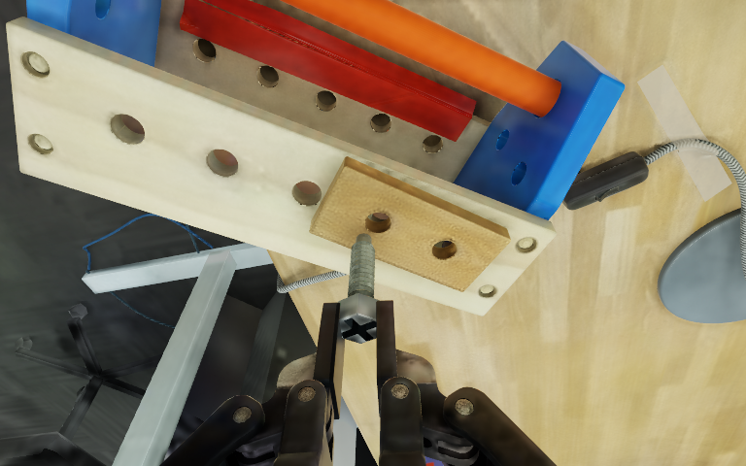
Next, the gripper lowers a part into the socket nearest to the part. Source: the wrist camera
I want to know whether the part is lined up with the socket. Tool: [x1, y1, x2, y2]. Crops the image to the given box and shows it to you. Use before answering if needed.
[290, 190, 440, 340]
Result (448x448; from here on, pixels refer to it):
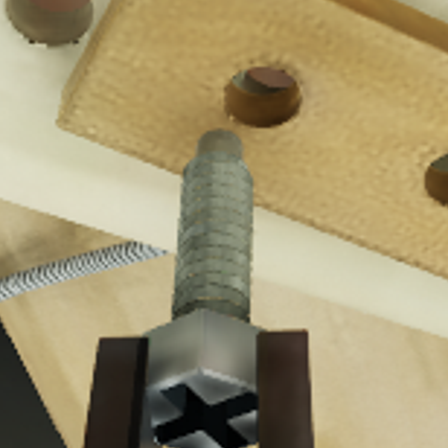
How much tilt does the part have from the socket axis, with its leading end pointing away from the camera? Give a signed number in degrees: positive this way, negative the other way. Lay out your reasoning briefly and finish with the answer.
If it were straight, the part would be seen about 40° from end-on
It's seen about 43° from end-on
Its rear end leans 43 - 40 = 3° farther from the camera, so its leading end points closer to the camera
=> -3
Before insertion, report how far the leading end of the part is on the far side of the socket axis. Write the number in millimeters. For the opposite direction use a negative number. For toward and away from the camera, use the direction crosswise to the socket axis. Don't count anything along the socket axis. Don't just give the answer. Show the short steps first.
Leading end at (219, 144), socket at (263, 99)
Gap along the axis ≈ 4.5 mm
Pushed straight in, it lands at (220, 126)
Its miss has a component of 28.5 px farther from the camera
Scale that way ≈ 4.97 px/mm
Offset = 28.5 / 4.97 = 5.7 mm
=> 5.7
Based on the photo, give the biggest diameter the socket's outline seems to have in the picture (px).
78 px
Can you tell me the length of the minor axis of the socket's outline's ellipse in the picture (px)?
61 px
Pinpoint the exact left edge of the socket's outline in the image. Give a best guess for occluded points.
(223, 98)
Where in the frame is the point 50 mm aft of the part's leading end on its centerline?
(205, 410)
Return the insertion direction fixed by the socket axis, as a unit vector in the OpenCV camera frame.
[0.01, -0.63, 0.78]
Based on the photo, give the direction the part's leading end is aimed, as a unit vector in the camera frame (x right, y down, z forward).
[0.02, -0.67, 0.74]
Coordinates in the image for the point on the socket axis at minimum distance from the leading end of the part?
(262, 117)
